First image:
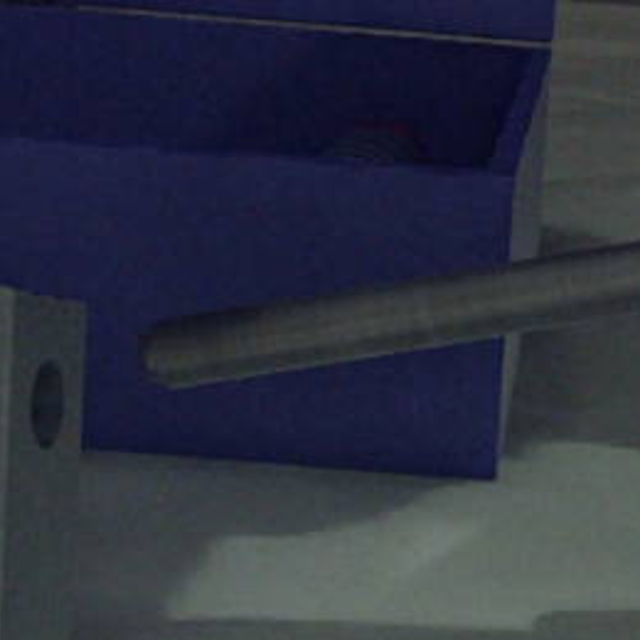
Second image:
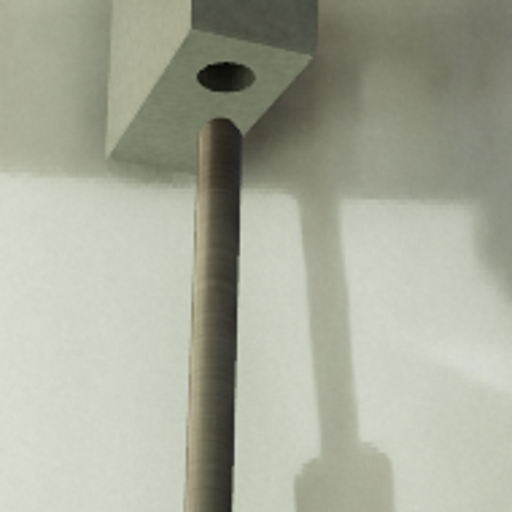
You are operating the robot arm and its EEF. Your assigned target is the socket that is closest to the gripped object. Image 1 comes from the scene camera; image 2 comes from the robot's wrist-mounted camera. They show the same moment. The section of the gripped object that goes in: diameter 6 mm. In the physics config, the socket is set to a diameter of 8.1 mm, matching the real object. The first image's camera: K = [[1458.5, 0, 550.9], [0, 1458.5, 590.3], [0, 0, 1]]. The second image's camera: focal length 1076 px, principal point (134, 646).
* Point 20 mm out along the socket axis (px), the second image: (219, 221)
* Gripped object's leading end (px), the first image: (145, 357)

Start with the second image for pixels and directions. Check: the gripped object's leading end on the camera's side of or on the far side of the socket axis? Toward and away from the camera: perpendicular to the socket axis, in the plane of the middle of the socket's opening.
Camera's side
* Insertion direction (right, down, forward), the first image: [-1.00, -0.09, 0.02]

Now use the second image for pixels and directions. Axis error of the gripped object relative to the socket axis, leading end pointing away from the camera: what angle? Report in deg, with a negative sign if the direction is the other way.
+14
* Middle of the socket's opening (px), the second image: (226, 77)
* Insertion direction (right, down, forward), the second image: [0.05, -1.00, -0.01]
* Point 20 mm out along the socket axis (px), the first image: (267, 424)
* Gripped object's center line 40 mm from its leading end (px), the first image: (592, 284)
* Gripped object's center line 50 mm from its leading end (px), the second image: (209, 471)
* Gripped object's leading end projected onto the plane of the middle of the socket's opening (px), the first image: (40, 348)
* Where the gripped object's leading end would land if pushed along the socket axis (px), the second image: (223, 56)
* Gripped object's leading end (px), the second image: (220, 126)
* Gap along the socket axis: 9.3 mm
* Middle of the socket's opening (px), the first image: (47, 404)

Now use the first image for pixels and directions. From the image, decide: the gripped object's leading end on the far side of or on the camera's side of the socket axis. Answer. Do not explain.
Camera's side

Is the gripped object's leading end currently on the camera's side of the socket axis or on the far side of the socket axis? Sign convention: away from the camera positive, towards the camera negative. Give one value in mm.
-2.4
